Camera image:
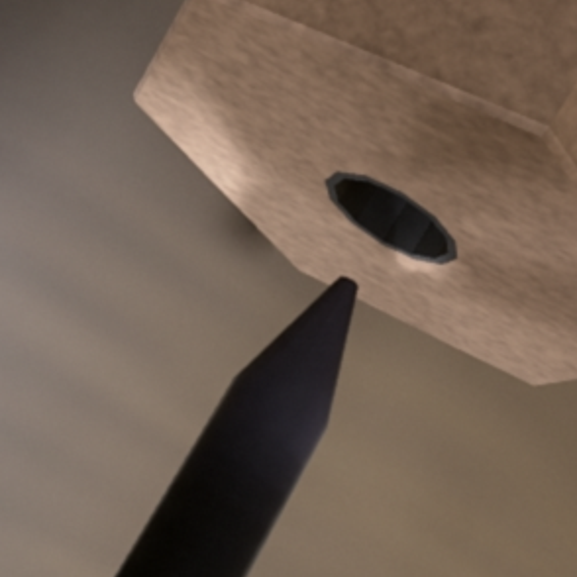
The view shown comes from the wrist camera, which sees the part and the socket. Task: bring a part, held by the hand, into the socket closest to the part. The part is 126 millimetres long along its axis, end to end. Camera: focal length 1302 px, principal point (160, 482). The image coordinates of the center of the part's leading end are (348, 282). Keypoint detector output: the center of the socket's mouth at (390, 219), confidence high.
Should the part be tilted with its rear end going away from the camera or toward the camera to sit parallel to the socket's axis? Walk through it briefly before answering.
If it were straight, the part would be seen about 73° from end-on
It's seen about 65° from end-on
Its rear end leans 73 - 65 = 8° toward the camera, so its leading end points away from the camera
Answer: Away

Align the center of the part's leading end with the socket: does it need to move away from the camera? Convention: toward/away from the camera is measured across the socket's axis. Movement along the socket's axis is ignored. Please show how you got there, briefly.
Leading end at (348, 282), socket at (390, 219)
Gap along the axis ≈ 5.8 mm
Pushed straight in, it lands at (383, 227)
Its miss has a component of 10.5 px away from the camera
Scale that way ≈ 4.13 px/mm
Offset = 10.5 / 4.13 = 2.5 mm
Answer: No

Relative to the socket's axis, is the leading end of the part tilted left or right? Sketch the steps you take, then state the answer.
Leading end at (348, 282)
20 mm back along its center line: (238, 475)
If it were straight, that would be at (225, 475)
The difference has a component of 11.1 px right
At about 11.89 px/mm, that's 11.1 / 11.89 = 0.9 mm
Its rear end leans asin(0.9 / 20) = 3° that way, so its leading end points left
Answer: Left
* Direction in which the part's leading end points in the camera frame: [0.49, -0.84, 0.23]
